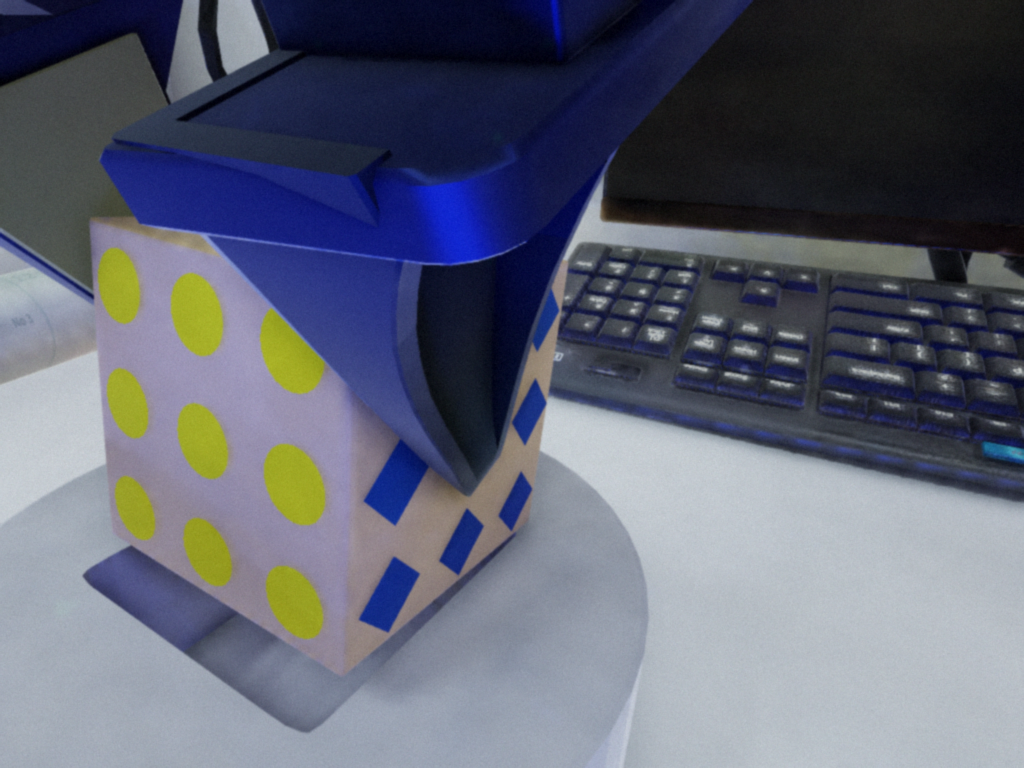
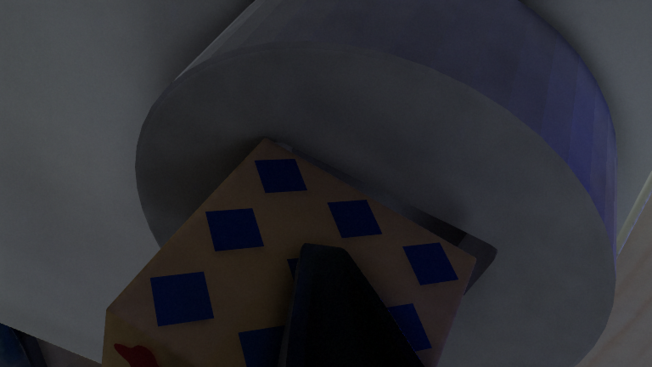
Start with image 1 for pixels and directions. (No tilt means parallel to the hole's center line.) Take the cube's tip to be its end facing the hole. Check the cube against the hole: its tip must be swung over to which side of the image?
Right
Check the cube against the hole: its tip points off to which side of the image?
Left
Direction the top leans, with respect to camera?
Away from the camera.
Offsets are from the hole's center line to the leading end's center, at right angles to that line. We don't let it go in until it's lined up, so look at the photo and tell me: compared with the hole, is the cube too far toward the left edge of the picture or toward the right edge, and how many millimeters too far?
Toward the right edge, 4 mm
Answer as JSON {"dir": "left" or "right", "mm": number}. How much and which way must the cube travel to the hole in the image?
{"dir": "left", "mm": 4}
